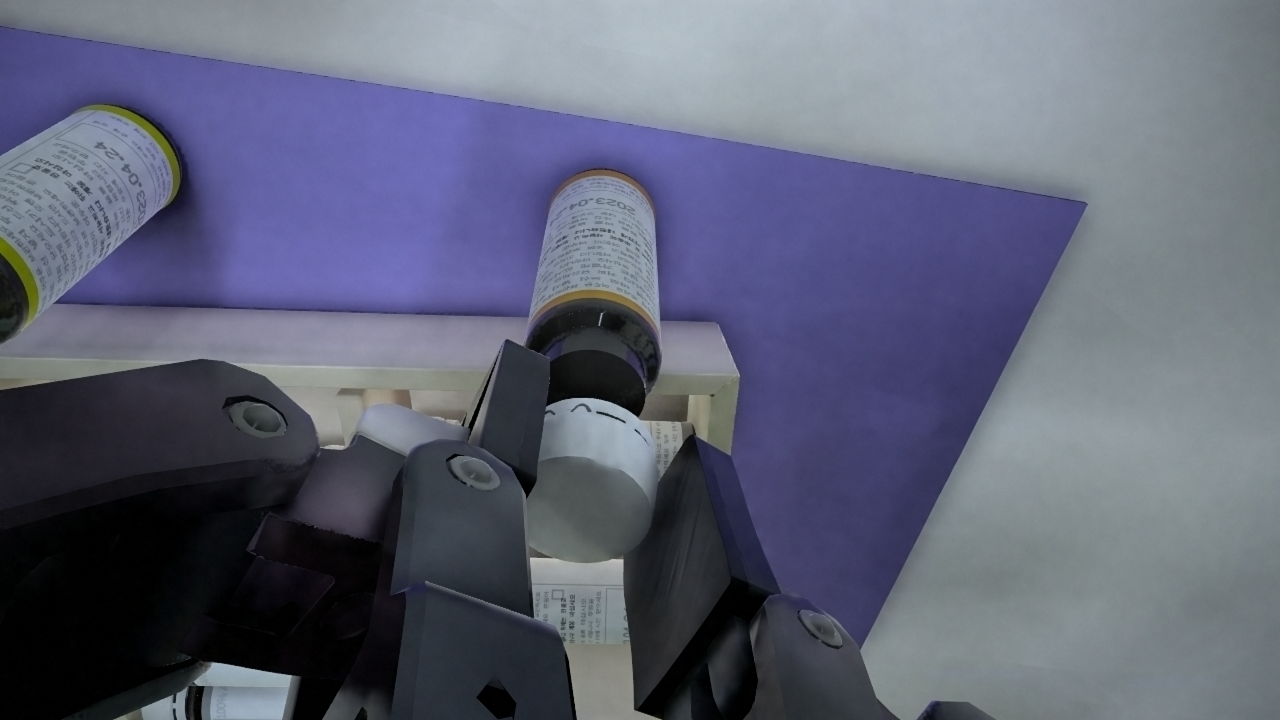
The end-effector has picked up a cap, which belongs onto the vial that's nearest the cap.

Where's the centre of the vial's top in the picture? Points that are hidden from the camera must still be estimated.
[589, 396]
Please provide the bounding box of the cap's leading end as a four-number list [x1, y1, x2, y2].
[522, 397, 655, 499]
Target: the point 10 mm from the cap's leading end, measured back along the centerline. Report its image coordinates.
[580, 495]
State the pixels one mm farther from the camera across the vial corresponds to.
4.9
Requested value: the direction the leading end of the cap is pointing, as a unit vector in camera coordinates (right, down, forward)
[0.06, -0.57, 0.82]
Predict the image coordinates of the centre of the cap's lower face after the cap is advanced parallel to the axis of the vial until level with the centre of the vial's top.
[591, 407]
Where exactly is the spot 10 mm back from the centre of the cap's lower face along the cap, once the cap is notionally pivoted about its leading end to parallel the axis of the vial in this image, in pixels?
[585, 495]
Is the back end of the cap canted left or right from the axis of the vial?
left
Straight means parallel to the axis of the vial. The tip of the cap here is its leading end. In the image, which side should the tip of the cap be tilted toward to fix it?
Left
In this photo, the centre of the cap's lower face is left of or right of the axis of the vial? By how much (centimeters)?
0.04 cm right
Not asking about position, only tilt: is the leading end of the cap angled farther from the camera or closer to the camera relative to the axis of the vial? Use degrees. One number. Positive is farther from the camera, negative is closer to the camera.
-1
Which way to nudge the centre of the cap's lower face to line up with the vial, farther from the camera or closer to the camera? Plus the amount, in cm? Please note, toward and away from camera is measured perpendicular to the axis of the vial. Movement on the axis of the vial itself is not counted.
0.23 cm closer
